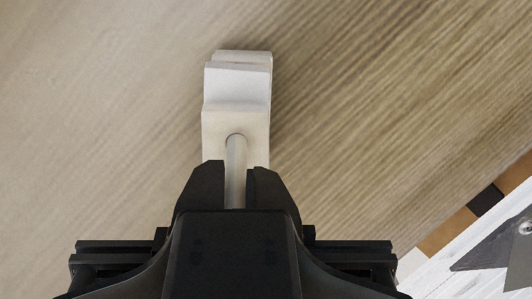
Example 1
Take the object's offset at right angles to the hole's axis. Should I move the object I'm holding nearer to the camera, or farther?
I should move it farther.
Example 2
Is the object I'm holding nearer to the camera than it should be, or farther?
It's nearer than it should be.
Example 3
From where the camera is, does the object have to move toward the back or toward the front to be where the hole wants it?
back
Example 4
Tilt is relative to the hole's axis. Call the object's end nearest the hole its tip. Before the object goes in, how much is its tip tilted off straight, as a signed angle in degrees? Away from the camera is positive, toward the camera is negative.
-15°
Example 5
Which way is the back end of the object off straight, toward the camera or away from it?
Away from the camera, by 15°.
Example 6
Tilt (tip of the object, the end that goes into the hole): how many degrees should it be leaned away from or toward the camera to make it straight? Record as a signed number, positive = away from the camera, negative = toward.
15°
